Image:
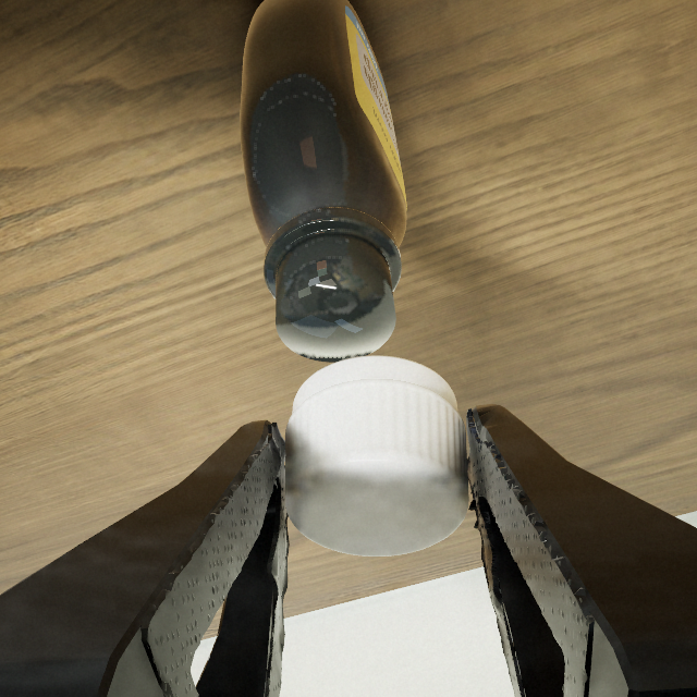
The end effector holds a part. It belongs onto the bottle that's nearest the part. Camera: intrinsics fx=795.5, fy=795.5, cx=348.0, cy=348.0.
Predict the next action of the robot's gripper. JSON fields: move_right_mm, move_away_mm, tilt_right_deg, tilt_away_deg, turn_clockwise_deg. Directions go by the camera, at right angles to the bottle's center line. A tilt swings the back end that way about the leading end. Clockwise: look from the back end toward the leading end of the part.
{"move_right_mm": -5.9, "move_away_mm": 2.4, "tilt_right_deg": 3, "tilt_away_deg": 1, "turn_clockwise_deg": 0}
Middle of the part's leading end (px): (374, 410)
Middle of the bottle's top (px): (336, 322)
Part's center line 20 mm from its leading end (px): (376, 507)
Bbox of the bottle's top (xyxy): [275, 278, 396, 362]
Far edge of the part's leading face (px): (377, 458)
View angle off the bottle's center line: 46 degrees
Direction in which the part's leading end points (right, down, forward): [0.01, -0.72, 0.69]
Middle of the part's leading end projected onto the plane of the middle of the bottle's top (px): (365, 311)
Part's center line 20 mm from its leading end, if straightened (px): (384, 508)
